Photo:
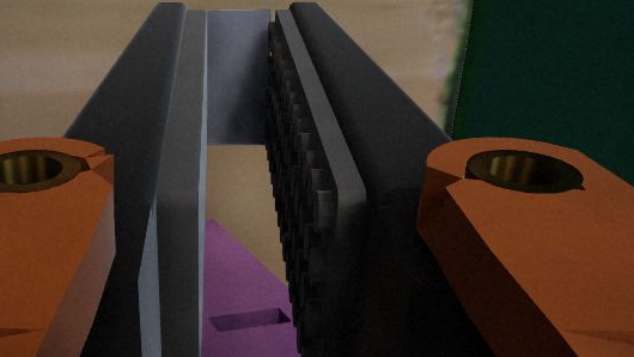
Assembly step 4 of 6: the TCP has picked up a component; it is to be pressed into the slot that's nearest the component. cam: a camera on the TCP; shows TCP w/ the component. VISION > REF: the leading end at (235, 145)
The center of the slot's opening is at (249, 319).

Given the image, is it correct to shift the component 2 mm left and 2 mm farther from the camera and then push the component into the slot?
Not yet. That move goes the wrong way. Tilt the component's rear end 10° closer to the camera, pivoting on its leading end. Twist it 26° counterclockwise, as seen from its rear end. Shift the component 2 mm right and 2 mm farther from the camera. Then push it straight in.
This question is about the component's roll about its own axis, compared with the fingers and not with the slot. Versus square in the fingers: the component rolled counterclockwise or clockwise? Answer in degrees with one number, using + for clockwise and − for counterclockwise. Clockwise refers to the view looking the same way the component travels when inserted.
9
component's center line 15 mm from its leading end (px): (237, 45)
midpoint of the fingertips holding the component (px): (236, 81)
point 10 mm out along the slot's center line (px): (249, 264)
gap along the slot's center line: 30 mm
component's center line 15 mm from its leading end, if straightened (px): (235, 44)
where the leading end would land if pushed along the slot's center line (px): (236, 323)
